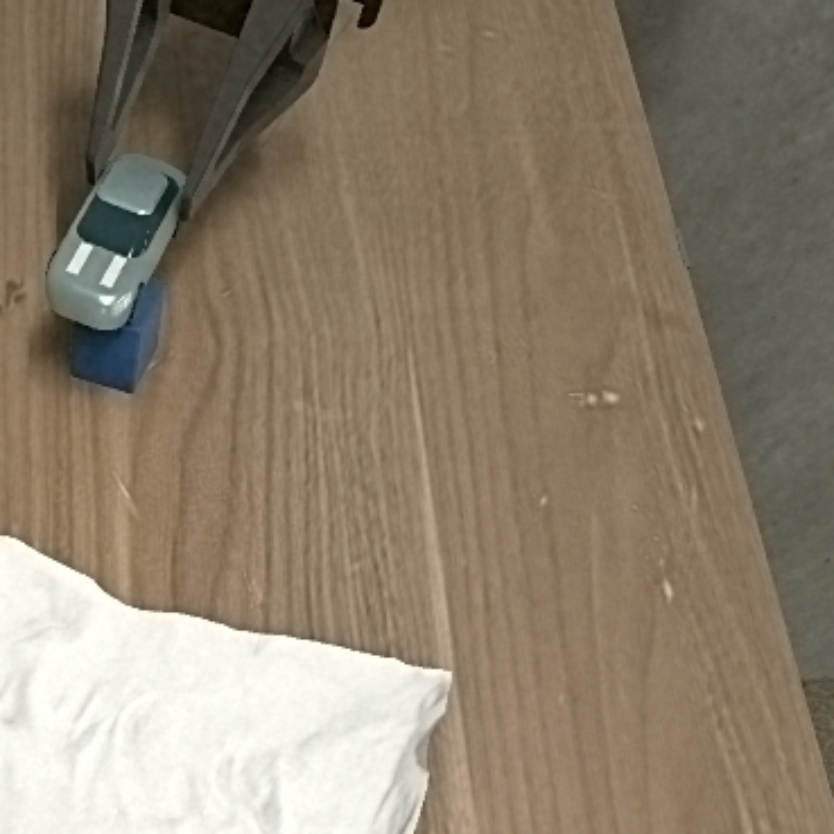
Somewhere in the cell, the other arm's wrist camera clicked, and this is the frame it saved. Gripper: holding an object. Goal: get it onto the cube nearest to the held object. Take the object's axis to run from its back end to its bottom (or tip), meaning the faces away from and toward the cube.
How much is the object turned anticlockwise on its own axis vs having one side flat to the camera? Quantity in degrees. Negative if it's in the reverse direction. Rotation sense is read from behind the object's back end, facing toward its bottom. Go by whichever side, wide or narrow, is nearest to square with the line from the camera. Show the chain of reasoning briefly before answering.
Across its bottom, its midline runs from (72, 243) to (157, 276)
Square to the camera, that would run from (69, 251) to (160, 268)
So it's rolled about 14° clockwise
=> -14
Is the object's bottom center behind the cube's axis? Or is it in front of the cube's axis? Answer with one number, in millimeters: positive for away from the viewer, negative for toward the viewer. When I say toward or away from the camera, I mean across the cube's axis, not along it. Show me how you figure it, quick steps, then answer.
Bottom at (114, 259), cube at (119, 296)
Gap along the axis ≈ 3.5 mm
Pushed straight on, it lands at (113, 270)
Its miss has a component of 25.7 px away from the viewer
Scale that way ≈ 2.05 px/mm
Offset = 25.7 / 2.05 = 12.5 mm
=> 12.5
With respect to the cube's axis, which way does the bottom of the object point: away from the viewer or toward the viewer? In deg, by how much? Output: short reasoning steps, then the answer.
Bottom at (114, 259)
20 mm back along its center line: (125, 199)
If it were straight, that would be at (119, 197)
The difference has a component of 1.5 px toward the viewer
At about 2.09 px/mm, that's 1.5 / 2.09 = 0.7 mm
Its back end leans asin(0.7 / 20) = 2° that way, so its bottom points away from the viewer
=> Away, 2°
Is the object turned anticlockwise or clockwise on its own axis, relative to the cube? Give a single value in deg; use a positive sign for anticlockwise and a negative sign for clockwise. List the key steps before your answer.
Across its bottom, its midline runs from (72, 243) to (157, 276)
Matched to the cube, that would run from (72, 243) to (157, 276)
So it's rolled about 0°
=> 0
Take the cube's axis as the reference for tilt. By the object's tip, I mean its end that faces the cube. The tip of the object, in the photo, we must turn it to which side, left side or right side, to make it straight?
right
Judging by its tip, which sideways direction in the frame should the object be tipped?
Right
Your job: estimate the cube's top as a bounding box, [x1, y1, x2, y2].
[71, 262, 167, 331]
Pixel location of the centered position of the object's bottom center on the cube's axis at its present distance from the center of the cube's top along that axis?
(120, 285)
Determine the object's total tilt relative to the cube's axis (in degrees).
6°
